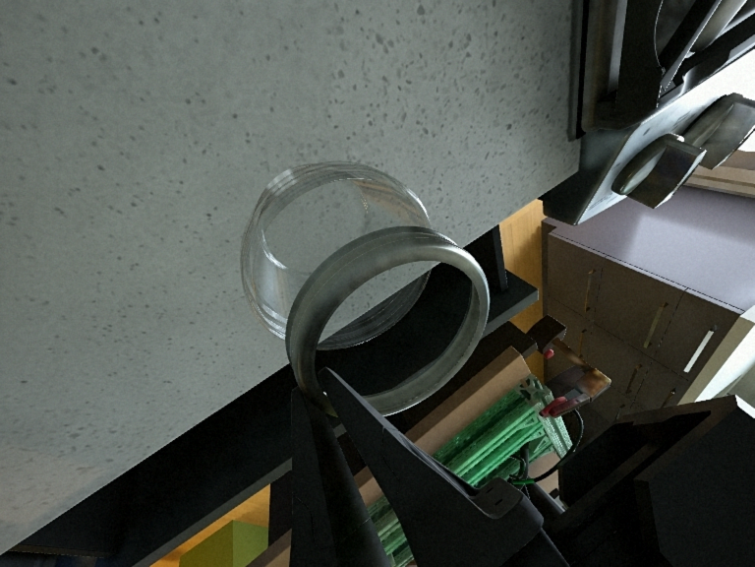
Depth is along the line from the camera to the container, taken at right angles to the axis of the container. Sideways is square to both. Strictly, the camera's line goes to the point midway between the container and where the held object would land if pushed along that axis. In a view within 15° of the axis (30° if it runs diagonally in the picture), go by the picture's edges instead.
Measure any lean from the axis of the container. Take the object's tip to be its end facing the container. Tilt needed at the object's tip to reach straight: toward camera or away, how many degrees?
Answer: Toward, 2.2°
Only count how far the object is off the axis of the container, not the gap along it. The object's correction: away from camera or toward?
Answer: Toward the camera.
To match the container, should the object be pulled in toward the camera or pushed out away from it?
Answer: Pulled in
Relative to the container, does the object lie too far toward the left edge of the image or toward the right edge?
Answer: It lies too far toward the right edge.
